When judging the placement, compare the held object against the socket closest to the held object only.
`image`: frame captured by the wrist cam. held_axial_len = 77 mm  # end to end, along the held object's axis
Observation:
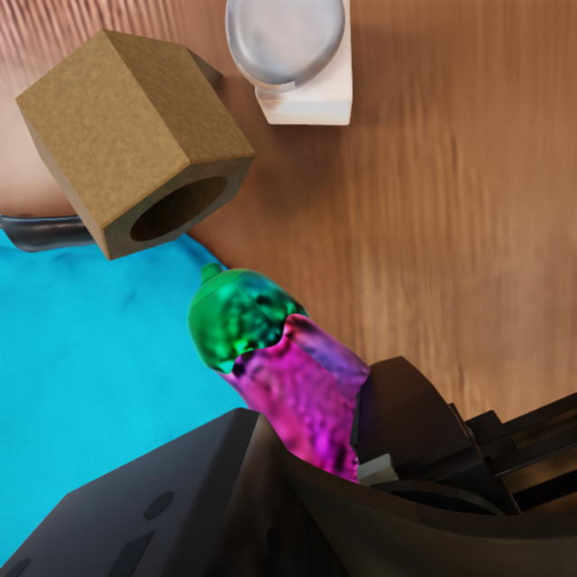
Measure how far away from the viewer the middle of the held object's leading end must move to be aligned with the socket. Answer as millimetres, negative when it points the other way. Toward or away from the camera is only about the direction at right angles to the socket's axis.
5
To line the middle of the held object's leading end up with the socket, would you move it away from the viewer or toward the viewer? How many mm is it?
away, 5 mm
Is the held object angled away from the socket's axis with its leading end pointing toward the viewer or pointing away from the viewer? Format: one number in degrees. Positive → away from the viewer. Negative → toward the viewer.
-0.5
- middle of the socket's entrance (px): [181, 209]
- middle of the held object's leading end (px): [206, 264]
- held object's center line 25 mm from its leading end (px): [261, 347]
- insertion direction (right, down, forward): [-0.55, -0.83, 0.02]
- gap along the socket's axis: 17 mm
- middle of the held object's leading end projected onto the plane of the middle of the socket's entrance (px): [169, 209]
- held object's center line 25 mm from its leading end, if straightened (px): [261, 348]
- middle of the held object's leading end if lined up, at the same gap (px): [216, 262]
